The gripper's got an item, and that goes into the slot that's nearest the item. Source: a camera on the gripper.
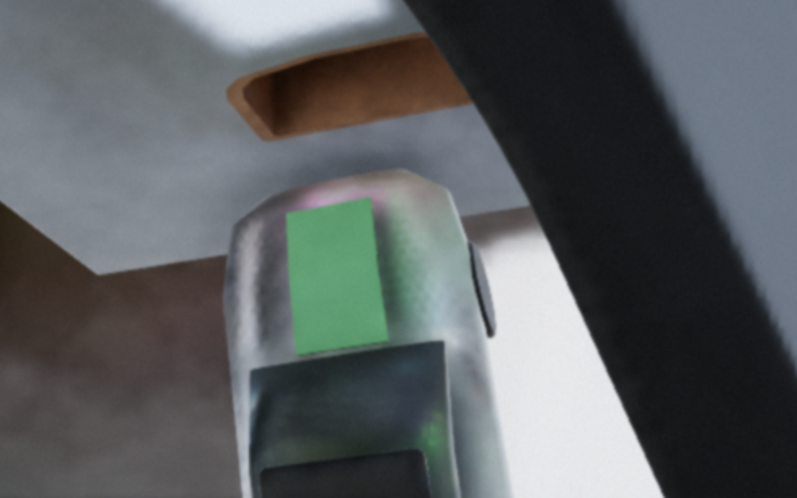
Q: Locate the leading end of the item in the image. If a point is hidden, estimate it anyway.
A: (336, 185)

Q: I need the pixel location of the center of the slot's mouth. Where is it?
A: (382, 82)

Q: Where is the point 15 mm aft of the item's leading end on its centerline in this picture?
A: (356, 332)

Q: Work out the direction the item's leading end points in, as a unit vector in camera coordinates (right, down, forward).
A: [-0.08, -0.89, 0.45]

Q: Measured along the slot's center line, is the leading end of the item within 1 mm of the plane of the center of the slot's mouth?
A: No

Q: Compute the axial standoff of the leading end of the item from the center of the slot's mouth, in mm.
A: 4.8

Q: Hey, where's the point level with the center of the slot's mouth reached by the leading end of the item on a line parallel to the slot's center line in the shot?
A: (332, 143)

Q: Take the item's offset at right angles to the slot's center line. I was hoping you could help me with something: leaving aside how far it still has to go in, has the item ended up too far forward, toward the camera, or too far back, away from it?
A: back

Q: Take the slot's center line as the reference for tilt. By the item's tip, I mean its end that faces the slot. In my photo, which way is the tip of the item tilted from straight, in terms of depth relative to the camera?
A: Toward the camera

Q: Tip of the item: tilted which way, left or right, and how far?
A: 2° to the left

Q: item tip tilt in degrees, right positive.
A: -2

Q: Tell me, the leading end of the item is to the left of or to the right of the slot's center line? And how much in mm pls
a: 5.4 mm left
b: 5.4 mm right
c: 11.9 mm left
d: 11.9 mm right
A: a

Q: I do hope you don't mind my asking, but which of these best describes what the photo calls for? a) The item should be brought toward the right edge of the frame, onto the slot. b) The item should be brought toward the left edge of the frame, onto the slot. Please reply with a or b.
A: a
